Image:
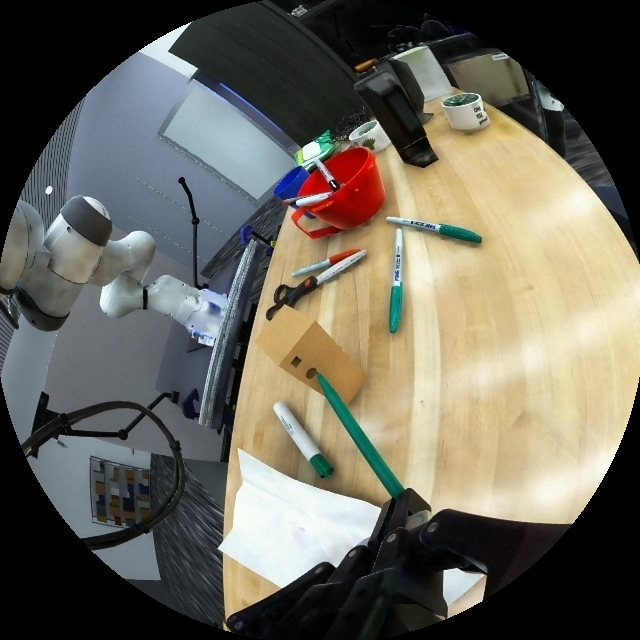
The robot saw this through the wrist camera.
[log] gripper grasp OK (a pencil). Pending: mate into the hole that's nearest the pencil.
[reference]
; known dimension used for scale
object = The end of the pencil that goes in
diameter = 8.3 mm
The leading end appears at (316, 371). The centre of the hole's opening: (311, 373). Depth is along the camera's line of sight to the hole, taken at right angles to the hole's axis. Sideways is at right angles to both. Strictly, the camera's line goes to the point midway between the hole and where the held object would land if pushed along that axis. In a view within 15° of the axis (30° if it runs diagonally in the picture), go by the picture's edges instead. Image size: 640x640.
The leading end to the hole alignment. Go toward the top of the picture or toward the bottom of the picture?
down
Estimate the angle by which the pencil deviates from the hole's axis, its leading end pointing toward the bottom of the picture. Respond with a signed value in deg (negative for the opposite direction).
-15.5
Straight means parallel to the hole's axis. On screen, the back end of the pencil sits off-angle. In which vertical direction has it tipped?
Down
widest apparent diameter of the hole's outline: 13 px
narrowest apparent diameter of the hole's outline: 9 px
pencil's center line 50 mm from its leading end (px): (349, 422)
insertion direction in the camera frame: [-0.60, -0.30, 0.74]
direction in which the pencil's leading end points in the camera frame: [-0.43, -0.51, 0.74]
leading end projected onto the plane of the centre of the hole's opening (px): (314, 370)
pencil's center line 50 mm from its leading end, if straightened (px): (363, 407)
